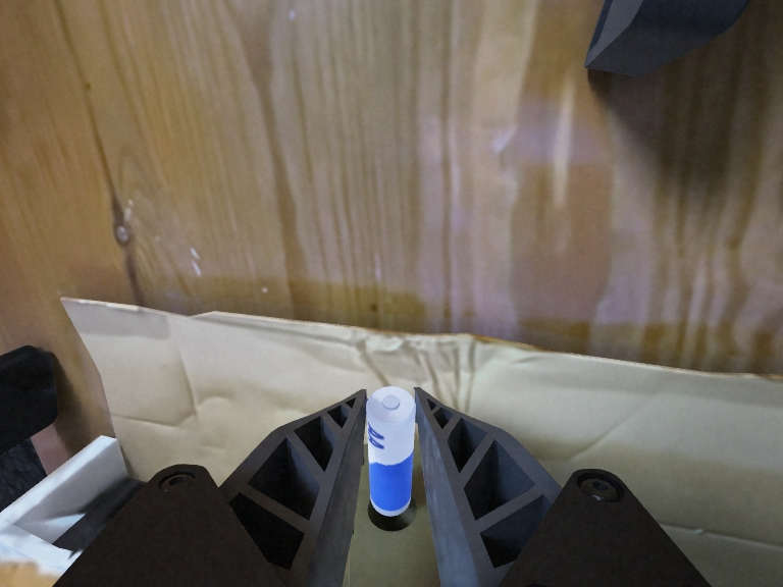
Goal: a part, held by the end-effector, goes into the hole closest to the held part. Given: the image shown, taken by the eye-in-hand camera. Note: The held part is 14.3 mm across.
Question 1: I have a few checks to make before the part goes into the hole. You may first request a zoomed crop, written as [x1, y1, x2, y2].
[290, 347, 530, 587]
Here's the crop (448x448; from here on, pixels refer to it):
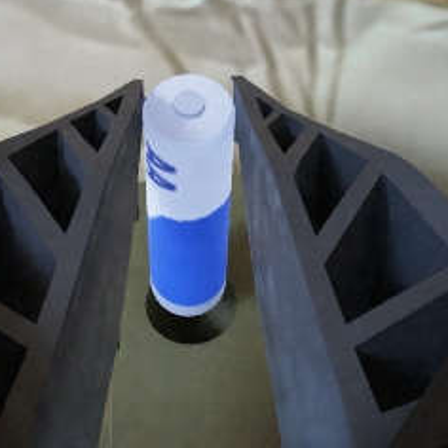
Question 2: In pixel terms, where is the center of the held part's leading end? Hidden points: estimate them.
[188, 280]
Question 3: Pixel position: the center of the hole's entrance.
[191, 302]
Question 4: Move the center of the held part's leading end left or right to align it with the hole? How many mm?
right, 0.5 mm
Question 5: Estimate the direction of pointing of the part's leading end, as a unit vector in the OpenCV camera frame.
[0.00, 0.84, 0.55]
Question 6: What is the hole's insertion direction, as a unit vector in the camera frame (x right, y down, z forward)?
[0.02, 0.94, 0.35]
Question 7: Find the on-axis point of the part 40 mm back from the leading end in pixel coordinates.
[188, 144]
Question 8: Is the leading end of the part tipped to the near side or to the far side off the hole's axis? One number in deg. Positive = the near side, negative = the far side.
-13
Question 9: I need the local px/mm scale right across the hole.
5.1
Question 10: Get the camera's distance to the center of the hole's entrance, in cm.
16.1 cm
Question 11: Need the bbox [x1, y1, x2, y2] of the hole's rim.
[145, 264, 237, 344]
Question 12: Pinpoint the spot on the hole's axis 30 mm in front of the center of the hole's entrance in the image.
[188, 178]
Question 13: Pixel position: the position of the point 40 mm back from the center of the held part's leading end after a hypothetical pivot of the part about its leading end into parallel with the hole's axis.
[184, 105]
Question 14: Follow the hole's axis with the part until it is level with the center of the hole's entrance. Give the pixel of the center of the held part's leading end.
[188, 301]
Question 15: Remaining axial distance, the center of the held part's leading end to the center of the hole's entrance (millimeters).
5.5 mm
